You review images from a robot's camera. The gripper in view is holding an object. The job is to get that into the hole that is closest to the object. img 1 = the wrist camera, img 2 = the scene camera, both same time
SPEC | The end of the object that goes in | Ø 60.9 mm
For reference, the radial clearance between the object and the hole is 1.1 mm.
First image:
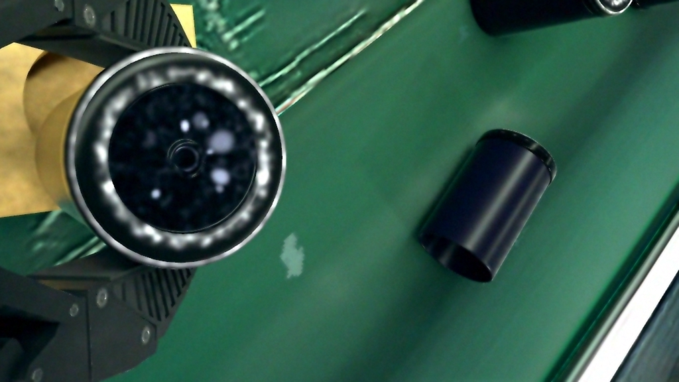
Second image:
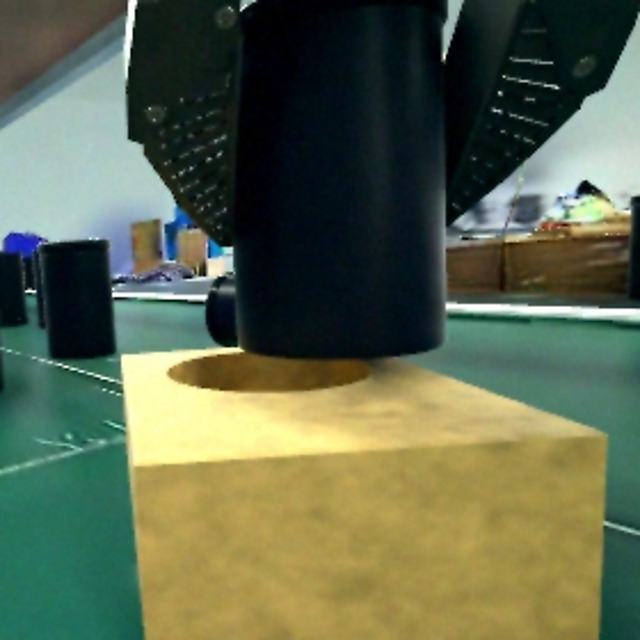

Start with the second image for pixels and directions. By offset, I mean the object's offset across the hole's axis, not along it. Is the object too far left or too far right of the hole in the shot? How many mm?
Right, 21.7 mm
